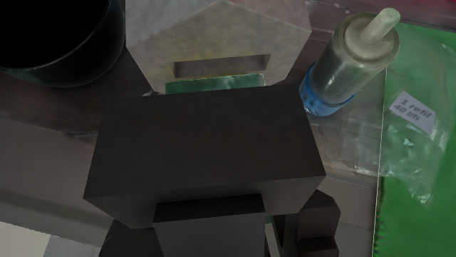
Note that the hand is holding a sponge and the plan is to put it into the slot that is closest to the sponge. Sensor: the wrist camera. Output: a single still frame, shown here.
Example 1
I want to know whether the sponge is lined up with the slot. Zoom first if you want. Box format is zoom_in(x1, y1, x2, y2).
zoom_in(80, 0, 310, 230)
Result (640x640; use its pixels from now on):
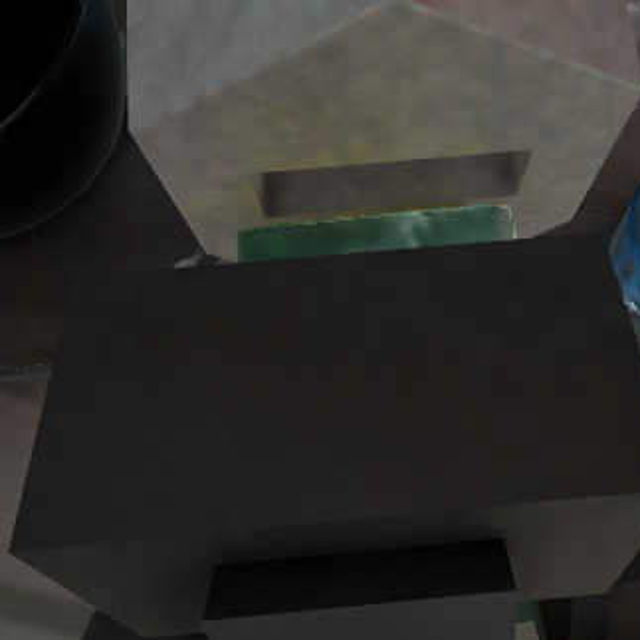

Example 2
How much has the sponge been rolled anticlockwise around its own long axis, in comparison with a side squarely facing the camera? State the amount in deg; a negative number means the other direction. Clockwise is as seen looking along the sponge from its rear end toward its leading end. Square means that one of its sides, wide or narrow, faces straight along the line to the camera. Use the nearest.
-2.4

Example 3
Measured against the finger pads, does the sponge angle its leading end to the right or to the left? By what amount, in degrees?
Unclear from this view: somewhere between 21.0 deg left and 7.0 deg right. I'd look again from closer, or from another side.

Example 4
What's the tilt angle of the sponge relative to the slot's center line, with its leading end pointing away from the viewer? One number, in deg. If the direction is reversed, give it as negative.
-14.5
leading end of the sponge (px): (373, 222)
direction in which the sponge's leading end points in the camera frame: [-0.11, -0.99, 0.00]
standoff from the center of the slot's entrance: 10 mm
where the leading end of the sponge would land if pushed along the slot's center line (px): (370, 191)
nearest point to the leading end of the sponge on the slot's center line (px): (396, 216)
